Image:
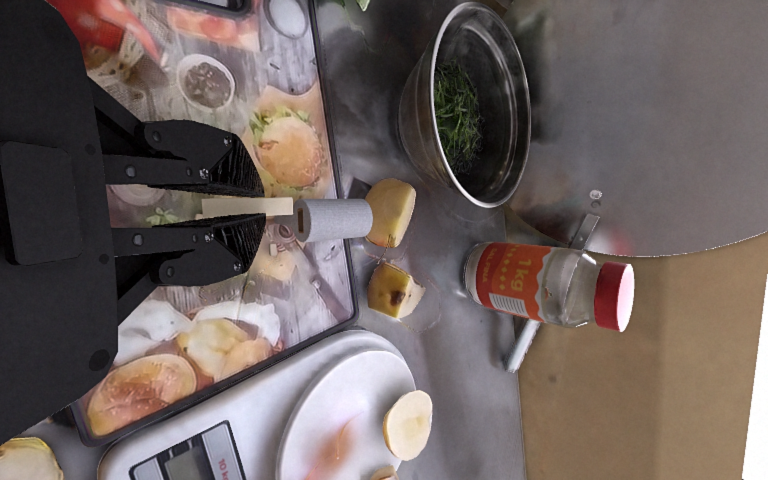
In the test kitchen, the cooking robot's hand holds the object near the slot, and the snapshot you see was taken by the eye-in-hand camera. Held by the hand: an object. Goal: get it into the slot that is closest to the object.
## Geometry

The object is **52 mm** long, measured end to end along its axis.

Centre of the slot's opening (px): (300, 220)
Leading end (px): (292, 205)
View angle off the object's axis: 82°
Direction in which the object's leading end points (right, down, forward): [0.91, -0.07, 0.40]
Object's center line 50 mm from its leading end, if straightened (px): (207, 207)
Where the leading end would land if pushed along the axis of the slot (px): (301, 205)
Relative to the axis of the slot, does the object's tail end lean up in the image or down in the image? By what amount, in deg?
0°
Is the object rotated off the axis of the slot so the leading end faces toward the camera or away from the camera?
Toward
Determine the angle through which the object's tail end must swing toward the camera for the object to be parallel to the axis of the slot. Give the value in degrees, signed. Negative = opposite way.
17
